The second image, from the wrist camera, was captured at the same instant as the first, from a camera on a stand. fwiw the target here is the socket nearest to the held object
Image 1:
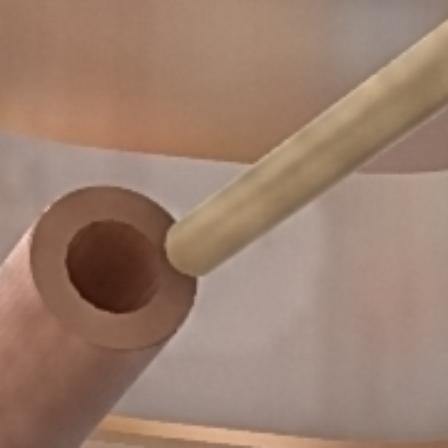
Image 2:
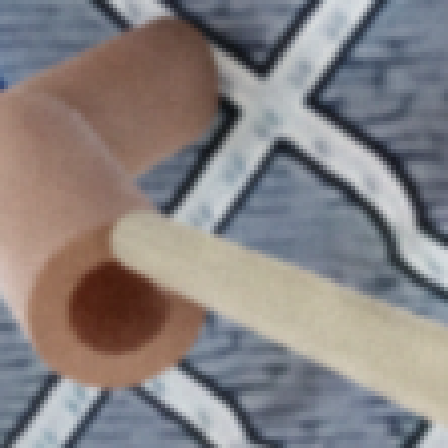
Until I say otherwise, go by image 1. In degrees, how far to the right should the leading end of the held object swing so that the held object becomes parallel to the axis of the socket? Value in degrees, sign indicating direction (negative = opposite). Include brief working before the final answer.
Leading end at (187, 252)
30 mm back along its center line: (345, 138)
If it were straight, that would be at (290, 126)
The difference has a component of 57.4 px to the right
At about 10.44 px/mm, that's 57.4 / 10.44 = 5.5 mm
Its rear end leans asin(5.5 / 30) = 11° that way, so its leading end points to the left
=> 11
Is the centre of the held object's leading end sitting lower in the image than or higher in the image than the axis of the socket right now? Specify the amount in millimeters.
Higher, 2.2 mm
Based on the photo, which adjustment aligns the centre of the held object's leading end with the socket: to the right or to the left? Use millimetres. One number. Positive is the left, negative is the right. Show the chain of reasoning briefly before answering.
Leading end at (187, 252), socket at (114, 266)
Gap along the axis ≈ 0.9 mm
Pushed straight in, it lands at (183, 255)
Its miss has a component of 70.1 px to the right
Scale that way ≈ 10.13 px/mm
Offset = 70.1 / 10.13 = 6.9 mm
=> 6.9
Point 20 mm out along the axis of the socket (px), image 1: (180, 184)
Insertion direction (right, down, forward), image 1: [-0.35, 0.38, 0.86]
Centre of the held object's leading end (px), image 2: (137, 238)
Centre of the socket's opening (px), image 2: (119, 307)
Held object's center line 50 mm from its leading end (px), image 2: (352, 334)
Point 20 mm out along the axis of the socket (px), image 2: (173, 383)
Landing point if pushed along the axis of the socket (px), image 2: (135, 235)
